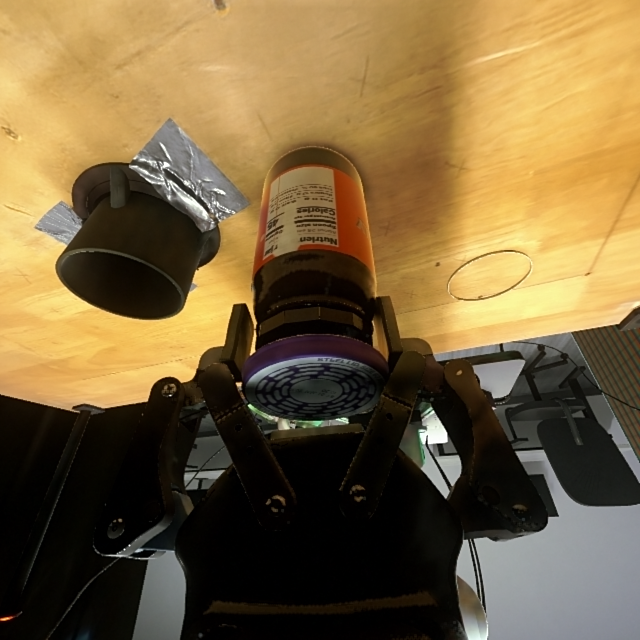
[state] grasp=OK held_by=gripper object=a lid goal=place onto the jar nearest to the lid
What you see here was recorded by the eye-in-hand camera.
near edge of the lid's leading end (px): (314, 333)
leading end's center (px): (315, 376)
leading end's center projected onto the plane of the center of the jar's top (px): (315, 345)
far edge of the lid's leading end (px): (316, 406)
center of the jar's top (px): (314, 351)
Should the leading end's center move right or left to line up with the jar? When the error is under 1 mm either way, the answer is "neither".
neither
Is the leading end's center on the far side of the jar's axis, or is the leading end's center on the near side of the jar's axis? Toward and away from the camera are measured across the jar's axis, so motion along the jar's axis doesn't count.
near side
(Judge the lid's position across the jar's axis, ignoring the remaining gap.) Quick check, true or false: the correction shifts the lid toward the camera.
False
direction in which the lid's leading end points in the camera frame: [-0.04, -0.77, 0.64]
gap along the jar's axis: 16.0 mm
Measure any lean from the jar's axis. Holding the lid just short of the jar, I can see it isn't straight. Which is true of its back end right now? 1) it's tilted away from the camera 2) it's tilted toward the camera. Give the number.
2
